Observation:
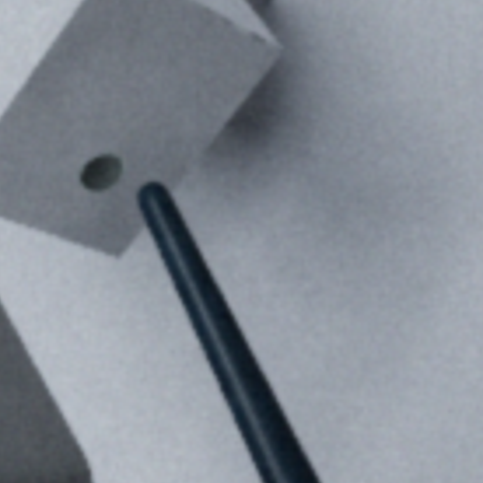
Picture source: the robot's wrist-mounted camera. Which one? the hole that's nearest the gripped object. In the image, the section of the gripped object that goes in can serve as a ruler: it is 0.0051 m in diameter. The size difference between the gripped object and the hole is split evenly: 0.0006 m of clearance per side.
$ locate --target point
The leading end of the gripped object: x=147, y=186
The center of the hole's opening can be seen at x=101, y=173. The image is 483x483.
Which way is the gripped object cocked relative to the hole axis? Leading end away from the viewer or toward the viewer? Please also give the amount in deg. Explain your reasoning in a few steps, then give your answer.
If it were straight, the gripped object would be seen about 46° from end-on
It's seen about 60° from end-on
Its rear end leans 60 - 46 = 14° away from the viewer, so its leading end points toward the viewer
Answer: toward, 14°
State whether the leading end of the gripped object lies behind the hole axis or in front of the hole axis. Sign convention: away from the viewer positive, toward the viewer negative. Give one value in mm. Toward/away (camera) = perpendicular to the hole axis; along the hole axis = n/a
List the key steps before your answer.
Leading end at x=147, y=186, hole at x=101, y=173
Gap along the axis ≈ 9.2 mm
Pushed straight in, it lands at x=122, y=144
Its miss has a component of 13.8 px toward the viewer
Scale that way ≈ 5.29 px/mm
Offset = 13.8 / 5.29 = 2.6 mm
Answer: -2.6
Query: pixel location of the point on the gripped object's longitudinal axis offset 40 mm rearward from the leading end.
x=271, y=441
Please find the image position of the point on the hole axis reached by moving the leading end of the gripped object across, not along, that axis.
x=126, y=215
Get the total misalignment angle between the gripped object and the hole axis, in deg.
15°
